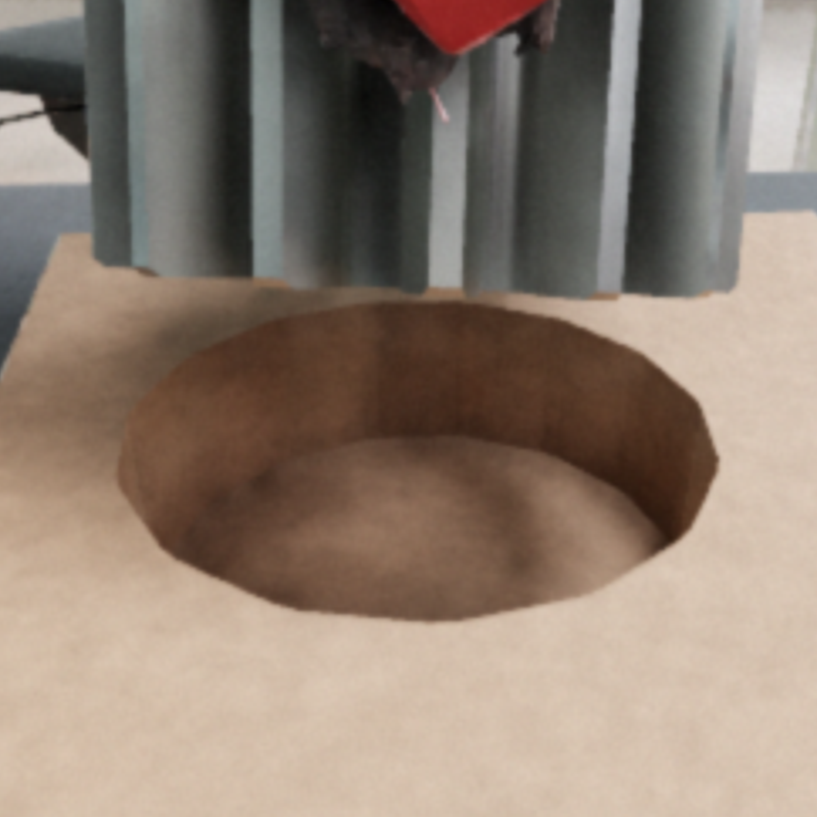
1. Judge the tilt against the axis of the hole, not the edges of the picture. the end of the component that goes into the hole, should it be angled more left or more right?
right
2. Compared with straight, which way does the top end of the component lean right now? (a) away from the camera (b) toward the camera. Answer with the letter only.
a
